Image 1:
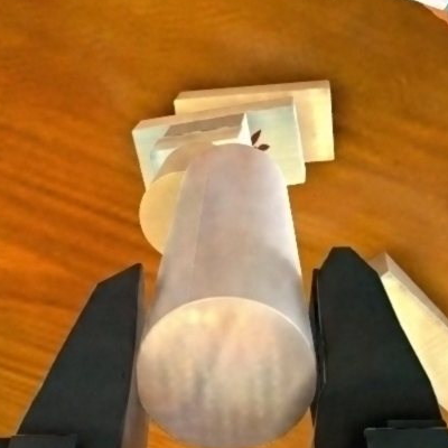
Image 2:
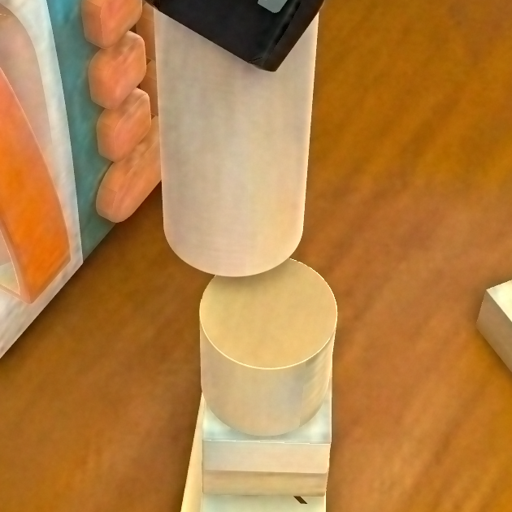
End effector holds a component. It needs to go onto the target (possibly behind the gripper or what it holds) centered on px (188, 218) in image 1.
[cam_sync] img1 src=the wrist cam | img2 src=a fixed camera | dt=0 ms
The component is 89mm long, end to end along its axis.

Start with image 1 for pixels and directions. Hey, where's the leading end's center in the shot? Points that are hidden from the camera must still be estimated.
[233, 194]
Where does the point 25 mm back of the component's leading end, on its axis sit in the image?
[232, 228]
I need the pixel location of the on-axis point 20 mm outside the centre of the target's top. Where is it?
[176, 247]
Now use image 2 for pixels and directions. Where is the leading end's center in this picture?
[233, 225]
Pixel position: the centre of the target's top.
[268, 310]
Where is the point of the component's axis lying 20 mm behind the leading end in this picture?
[234, 159]
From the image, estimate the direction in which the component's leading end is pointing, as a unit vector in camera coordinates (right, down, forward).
[-0.12, 0.64, 0.76]
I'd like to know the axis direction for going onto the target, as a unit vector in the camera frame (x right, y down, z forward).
[-0.12, 0.57, 0.81]
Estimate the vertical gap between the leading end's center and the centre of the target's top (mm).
8.1
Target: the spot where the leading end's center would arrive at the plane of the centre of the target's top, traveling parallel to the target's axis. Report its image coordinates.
[233, 247]
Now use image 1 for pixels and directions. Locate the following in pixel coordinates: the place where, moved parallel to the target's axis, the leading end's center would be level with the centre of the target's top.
[236, 184]
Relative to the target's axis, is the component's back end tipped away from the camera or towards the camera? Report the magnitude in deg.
3° towards
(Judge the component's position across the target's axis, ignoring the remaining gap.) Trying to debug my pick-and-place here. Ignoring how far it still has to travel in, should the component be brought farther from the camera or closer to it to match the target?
Farther
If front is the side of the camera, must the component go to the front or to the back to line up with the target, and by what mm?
To the back, 15.2 mm.
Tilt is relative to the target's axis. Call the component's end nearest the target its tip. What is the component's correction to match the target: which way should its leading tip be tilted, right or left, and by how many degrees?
Right, 4 degrees
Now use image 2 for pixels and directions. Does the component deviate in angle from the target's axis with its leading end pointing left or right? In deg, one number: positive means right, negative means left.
0
